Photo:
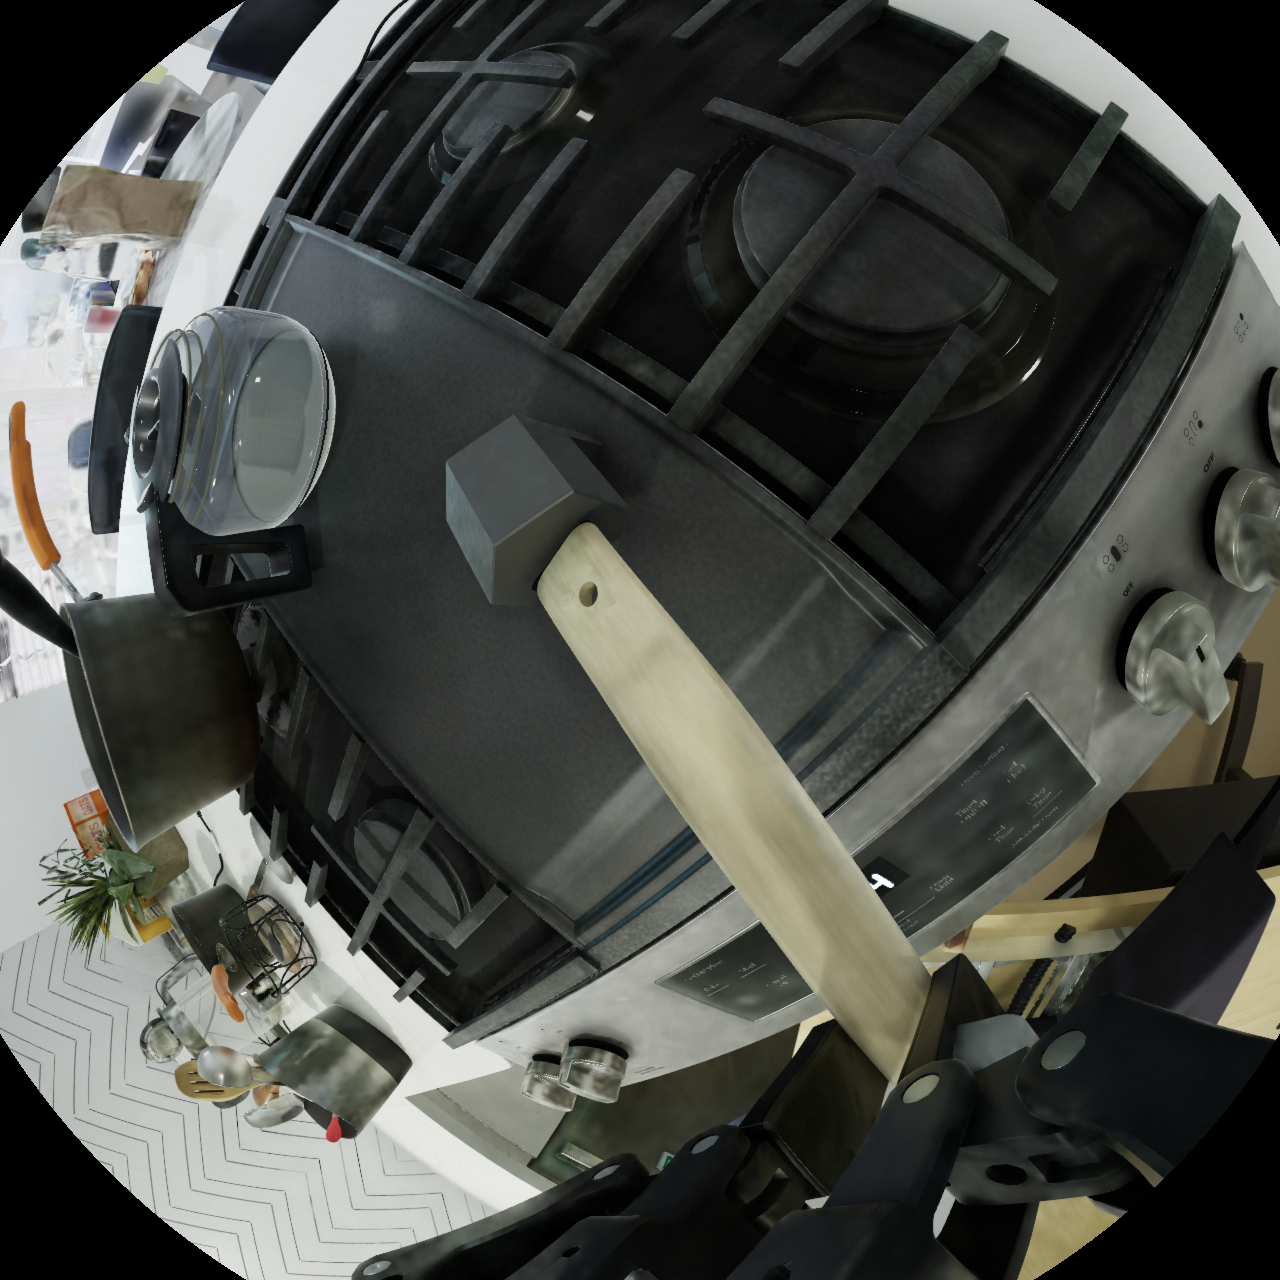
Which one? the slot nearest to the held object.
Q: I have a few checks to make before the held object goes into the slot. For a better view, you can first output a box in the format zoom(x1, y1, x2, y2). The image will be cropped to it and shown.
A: zoom(380, 410, 830, 860)
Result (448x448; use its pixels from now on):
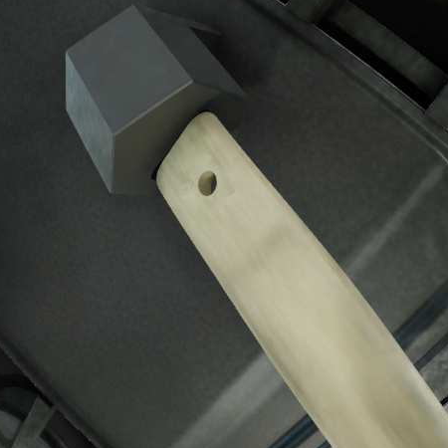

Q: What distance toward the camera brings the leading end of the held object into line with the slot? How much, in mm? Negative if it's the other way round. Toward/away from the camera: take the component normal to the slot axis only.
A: -4.4

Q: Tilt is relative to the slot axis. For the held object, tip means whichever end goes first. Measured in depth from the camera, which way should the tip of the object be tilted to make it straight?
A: Toward the camera

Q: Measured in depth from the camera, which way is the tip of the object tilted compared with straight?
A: Away from the camera

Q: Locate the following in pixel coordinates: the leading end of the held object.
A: (180, 145)

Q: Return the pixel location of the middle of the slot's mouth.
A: (179, 146)

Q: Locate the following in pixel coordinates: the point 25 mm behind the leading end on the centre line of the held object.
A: (225, 208)

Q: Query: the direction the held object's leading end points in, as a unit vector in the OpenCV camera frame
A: [-0.52, -0.71, 0.48]

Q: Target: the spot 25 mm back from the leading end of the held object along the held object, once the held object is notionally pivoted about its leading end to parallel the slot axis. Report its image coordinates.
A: (227, 214)

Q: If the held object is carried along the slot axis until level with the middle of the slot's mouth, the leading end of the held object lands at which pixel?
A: (175, 138)

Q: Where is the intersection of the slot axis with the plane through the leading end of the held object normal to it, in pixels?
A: (184, 153)
